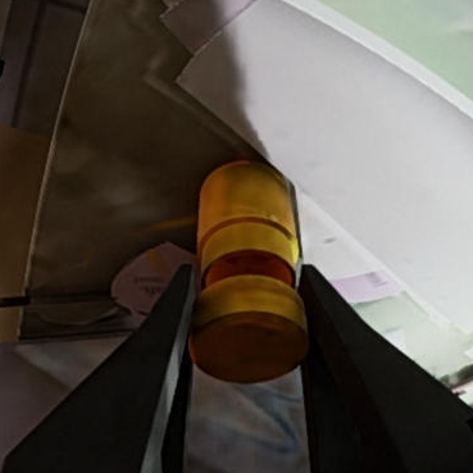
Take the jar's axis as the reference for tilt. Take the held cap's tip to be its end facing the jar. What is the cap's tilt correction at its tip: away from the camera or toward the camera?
The tip needs 4° toward the camera.
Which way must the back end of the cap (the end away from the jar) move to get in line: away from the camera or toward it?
Away from the camera
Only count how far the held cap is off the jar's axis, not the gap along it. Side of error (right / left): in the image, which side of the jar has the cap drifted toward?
Left
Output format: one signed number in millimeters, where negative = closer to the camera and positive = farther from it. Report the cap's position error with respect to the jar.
2.6
